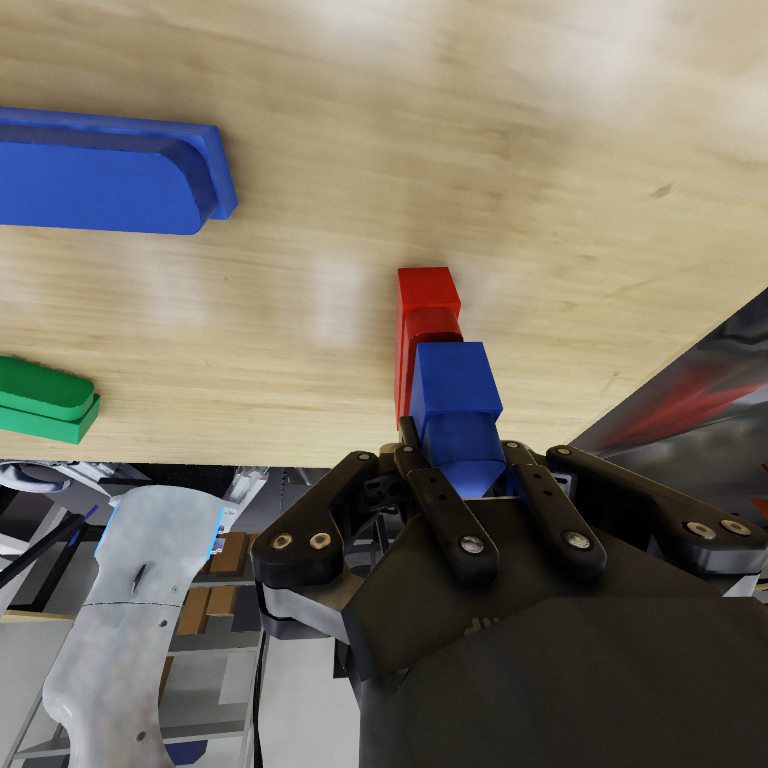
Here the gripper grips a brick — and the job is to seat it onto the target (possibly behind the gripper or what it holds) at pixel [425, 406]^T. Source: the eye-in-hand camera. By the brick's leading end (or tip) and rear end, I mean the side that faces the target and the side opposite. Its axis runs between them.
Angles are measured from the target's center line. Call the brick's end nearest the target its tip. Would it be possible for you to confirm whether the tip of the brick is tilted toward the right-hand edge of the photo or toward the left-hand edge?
It is tilted toward the right-hand edge.
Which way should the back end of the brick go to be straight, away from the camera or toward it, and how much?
Toward the camera, 2.3 degrees.
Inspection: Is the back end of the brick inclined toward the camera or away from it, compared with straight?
The back end is inclined 2.3° away from the camera.
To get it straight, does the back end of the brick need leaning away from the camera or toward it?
Toward the camera
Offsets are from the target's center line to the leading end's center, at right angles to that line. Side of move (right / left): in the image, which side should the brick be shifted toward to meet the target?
Left
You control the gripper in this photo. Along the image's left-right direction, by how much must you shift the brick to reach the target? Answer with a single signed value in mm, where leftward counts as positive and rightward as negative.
+4 mm
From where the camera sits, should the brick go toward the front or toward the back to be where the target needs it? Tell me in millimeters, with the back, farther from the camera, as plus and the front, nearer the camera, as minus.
-3 mm
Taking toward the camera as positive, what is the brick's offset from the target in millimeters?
-3 mm
